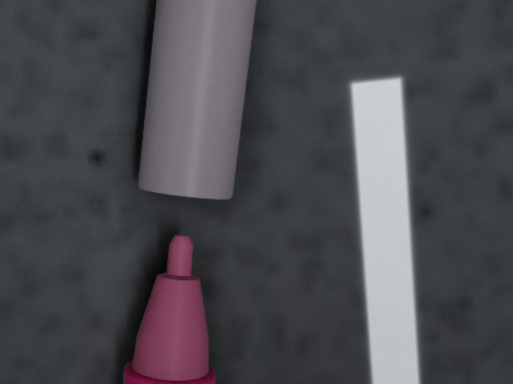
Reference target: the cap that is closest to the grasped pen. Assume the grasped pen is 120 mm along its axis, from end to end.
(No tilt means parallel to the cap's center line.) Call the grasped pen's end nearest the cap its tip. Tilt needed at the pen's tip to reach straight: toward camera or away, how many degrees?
Toward, 5°
